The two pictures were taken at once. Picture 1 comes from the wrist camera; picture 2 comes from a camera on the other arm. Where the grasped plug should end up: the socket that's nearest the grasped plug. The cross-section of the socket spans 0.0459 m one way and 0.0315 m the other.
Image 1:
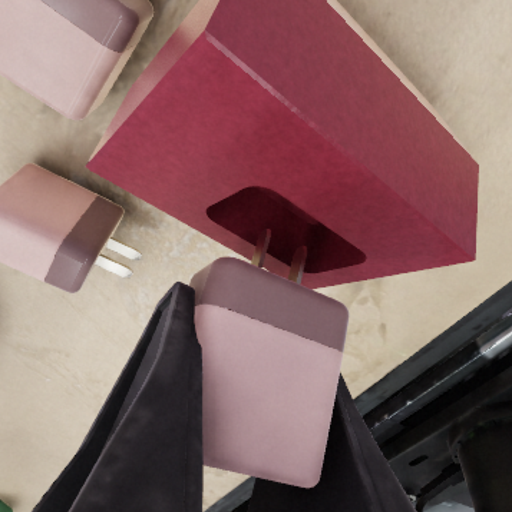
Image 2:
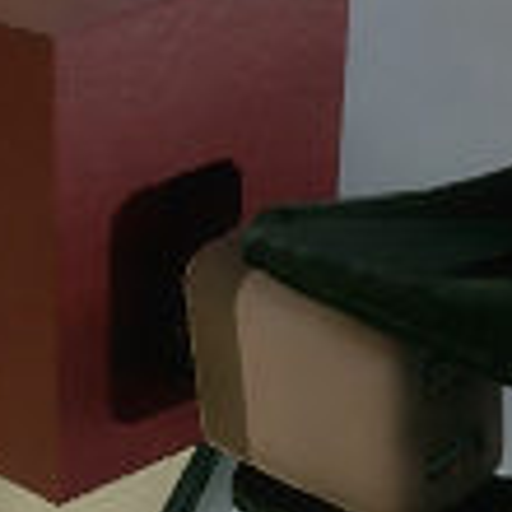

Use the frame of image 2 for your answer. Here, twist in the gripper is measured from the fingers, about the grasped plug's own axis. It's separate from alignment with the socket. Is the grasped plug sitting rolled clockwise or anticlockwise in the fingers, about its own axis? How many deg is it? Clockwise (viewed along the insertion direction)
anticlockwise, 9.6°
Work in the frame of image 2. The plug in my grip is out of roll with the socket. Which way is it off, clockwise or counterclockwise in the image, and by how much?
Counterclockwise, by 10.8°.
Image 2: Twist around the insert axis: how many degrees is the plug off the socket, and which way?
10.8°, counterclockwise
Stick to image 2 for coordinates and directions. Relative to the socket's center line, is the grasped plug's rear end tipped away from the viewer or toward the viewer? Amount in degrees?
away, 0.5°
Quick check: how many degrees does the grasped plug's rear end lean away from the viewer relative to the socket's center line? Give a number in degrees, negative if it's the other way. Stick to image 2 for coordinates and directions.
0.5
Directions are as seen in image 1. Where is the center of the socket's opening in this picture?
(286, 236)
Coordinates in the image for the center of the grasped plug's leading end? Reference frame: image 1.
(284, 239)
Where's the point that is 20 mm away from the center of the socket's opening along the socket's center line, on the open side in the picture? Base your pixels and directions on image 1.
(269, 297)
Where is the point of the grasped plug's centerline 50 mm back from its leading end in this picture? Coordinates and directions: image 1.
(239, 414)
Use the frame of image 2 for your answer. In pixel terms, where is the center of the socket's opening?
(175, 295)
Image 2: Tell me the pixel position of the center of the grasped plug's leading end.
(179, 294)
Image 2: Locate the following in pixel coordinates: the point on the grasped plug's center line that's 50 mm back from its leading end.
(396, 387)
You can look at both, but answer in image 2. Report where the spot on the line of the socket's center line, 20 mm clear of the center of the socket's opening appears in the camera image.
(256, 326)
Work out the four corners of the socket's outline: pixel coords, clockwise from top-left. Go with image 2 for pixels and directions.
(109, 201), (243, 149), (235, 380), (109, 435)
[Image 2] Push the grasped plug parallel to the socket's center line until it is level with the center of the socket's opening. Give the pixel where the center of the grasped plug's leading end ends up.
(174, 292)
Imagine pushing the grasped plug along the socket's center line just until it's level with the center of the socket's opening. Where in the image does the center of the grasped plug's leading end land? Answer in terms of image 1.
(285, 235)
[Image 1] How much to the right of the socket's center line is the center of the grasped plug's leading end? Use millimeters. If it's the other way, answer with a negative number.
-0.4
